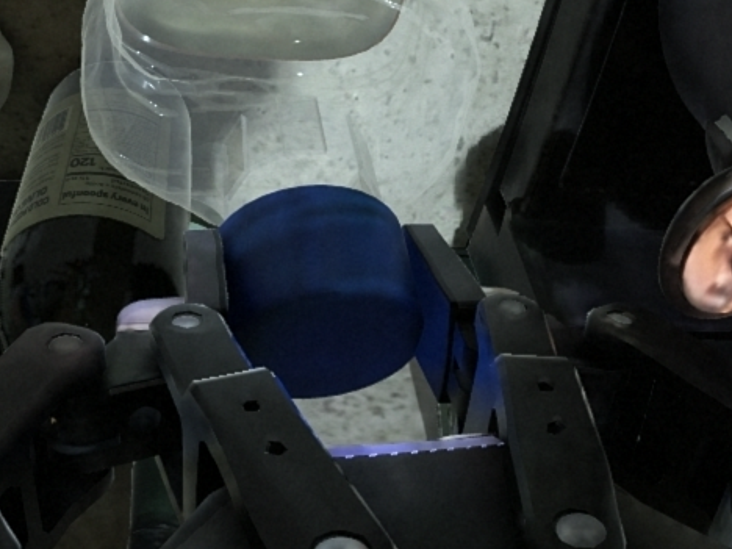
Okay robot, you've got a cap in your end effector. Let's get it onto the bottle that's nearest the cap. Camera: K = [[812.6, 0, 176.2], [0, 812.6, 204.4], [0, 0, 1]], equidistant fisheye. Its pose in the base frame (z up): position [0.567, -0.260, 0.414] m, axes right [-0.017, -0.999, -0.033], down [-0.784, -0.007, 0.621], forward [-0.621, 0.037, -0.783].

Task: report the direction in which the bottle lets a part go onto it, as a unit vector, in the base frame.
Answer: [0.00, 0.00, -1.00]
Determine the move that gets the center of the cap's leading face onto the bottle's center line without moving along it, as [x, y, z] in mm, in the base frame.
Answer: [0.2, -0.1, 0.0]
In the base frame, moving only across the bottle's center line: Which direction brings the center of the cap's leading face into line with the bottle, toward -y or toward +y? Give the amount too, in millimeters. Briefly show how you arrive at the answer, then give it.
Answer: Move to the right ≈ 0.2 mm, along [0.18, -0.98, 0.00]
Move further from the camera ≈ -0.2 mm, along [-0.98, -0.18, 0.00]
y: 0.2 × -0.98 + -0.2 × -0.18 = -0.2 mm
Answer: -y, 0.2 mm
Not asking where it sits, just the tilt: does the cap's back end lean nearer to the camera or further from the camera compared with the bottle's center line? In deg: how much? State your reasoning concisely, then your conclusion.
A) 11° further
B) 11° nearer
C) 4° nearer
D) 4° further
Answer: If it were straight, the cap would be seen about 42° from end-on
It's seen about 53° from end-on
Its back end leans 53 - 42 = 11° further from the camera, so its leading end points nearer to the camera
Answer: A
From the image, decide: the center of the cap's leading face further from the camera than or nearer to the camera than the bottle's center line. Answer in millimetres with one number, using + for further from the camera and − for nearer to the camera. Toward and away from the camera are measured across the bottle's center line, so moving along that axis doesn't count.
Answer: 0.2
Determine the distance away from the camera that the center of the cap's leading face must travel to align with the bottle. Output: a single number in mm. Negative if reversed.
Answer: -0.2
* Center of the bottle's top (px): (302, 215)
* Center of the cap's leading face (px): (305, 247)
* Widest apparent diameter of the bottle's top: 159 px
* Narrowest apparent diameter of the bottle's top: 123 px
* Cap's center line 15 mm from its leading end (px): (314, 305)
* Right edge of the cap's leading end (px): (401, 232)
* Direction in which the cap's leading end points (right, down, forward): [-0.02, -0.76, 0.65]
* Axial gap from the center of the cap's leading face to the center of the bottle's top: 10.7 mm
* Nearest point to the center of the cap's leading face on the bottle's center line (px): (306, 246)
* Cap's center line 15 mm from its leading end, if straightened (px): (312, 296)
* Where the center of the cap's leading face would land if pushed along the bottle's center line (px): (301, 215)
